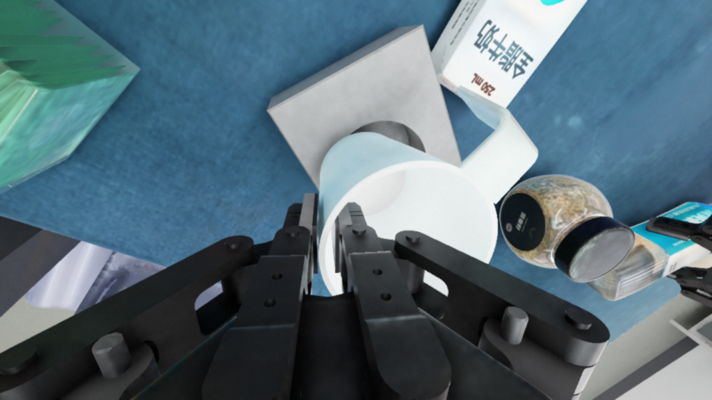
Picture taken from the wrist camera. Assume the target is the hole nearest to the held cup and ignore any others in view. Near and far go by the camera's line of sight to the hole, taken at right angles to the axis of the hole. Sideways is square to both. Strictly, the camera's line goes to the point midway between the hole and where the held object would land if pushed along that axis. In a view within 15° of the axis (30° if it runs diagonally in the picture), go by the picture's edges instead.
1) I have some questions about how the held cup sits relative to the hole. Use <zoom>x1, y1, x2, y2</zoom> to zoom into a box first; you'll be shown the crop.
<zoom>240, 60, 490, 310</zoom>
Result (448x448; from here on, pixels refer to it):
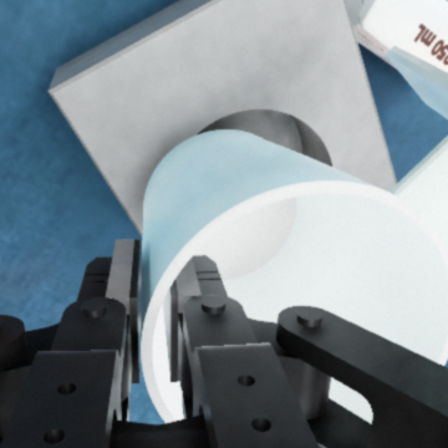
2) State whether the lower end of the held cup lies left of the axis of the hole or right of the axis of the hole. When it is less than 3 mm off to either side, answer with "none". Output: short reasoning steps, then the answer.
Leading end at (222, 209), hole at (252, 196)
Gap along the axis ≈ 6.3 mm
Pushed straight in, it lands at (219, 203)
Its miss has a component of 31.8 px left
Scale that way ≈ 2.34 px/mm
Offset = 31.8 / 2.34 = 13.6 mm
=> Left
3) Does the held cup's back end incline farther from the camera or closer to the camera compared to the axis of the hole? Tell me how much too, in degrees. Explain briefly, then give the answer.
If it were straight, the held cup would be seen about 28° from end-on
It's seen about 21° from end-on
Its back end leans 28 - 21 = 7° closer to the camera, so its leading end points farther from the camera
=> 7 deg closer
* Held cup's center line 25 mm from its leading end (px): (236, 230)
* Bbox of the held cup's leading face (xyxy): [142, 129, 298, 281]
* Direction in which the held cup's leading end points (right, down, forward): [-0.17, -0.38, 0.91]
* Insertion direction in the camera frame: [-0.19, -0.48, 0.86]
